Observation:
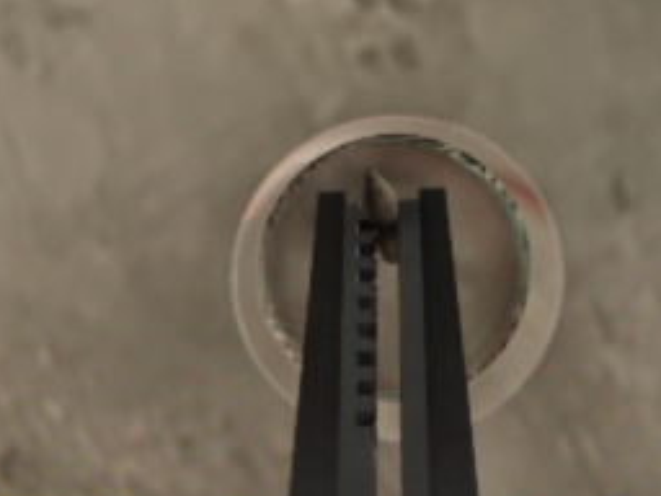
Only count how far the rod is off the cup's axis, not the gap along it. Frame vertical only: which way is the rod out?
Toward the top
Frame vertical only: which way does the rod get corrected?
Toward the bottom
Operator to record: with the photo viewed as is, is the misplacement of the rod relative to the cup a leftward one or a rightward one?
Leftward
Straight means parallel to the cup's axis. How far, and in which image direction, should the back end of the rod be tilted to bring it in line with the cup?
3.3° to the right
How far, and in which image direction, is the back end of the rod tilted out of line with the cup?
3.3° to the left
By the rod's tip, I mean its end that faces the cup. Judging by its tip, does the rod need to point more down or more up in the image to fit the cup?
up
